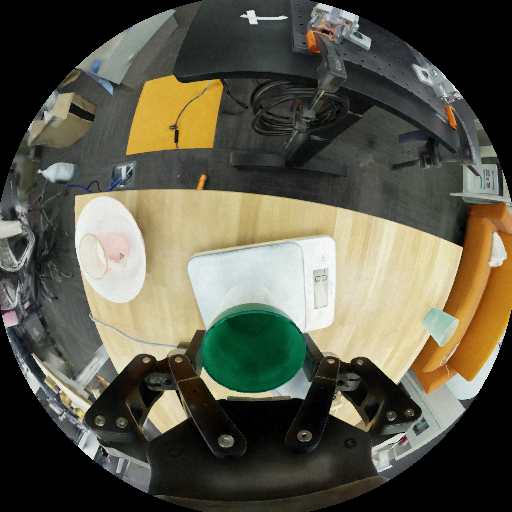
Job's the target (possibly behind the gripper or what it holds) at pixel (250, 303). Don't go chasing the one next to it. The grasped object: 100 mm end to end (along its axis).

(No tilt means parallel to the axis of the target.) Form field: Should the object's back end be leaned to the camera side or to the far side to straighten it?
The back end should be leaned 11° to the far side.
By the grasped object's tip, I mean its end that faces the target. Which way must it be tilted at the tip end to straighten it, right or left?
right
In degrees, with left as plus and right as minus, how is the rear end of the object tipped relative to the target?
-3°
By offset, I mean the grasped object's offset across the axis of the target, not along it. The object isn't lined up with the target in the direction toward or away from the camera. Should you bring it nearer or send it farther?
Farther
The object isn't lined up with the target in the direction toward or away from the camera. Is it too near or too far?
Too near
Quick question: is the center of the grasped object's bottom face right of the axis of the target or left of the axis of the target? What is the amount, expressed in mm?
left, 1.6 mm
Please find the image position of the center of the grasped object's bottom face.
(248, 308)
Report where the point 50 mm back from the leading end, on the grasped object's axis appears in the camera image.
(250, 327)
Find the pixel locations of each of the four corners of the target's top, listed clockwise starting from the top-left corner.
(183, 258), (301, 240), (306, 336), (212, 347)
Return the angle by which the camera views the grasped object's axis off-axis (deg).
21°
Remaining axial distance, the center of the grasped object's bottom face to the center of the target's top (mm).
Unclear from this far: roughly 13 to 38 mm. A closer look would settle it.
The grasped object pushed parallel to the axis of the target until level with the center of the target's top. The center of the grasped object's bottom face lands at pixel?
(249, 297)
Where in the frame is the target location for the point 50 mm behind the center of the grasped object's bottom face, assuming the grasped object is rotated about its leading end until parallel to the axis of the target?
(247, 335)
